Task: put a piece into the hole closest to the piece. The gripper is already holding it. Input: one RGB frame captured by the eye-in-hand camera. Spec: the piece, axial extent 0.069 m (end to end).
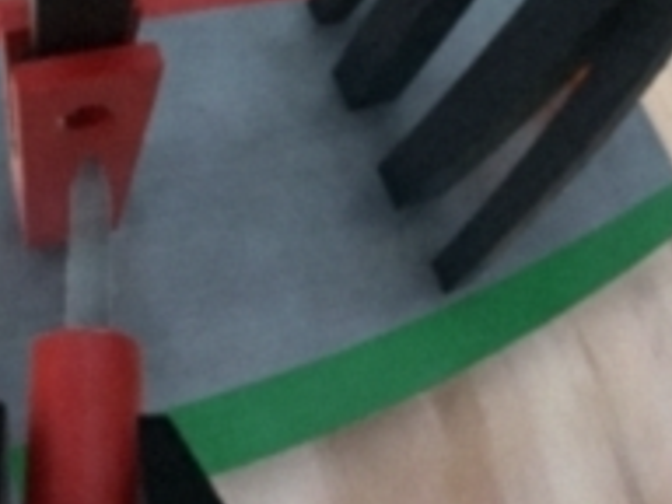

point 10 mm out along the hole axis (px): (104, 177)
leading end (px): (91, 158)
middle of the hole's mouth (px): (88, 121)
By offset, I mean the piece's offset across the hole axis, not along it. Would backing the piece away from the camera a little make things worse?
Yes
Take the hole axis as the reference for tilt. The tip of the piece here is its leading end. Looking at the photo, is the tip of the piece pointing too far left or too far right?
It's pointing too far right.
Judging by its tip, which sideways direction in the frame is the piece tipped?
Right
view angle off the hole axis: 62°
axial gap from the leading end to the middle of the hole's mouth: 3.9 mm
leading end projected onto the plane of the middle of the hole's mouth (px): (85, 137)
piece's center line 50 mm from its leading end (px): (84, 473)
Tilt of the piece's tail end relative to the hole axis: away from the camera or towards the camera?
towards
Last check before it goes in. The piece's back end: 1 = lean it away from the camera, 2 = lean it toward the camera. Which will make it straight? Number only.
1
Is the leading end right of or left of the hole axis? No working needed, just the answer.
left
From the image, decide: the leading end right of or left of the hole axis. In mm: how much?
left, 1.1 mm
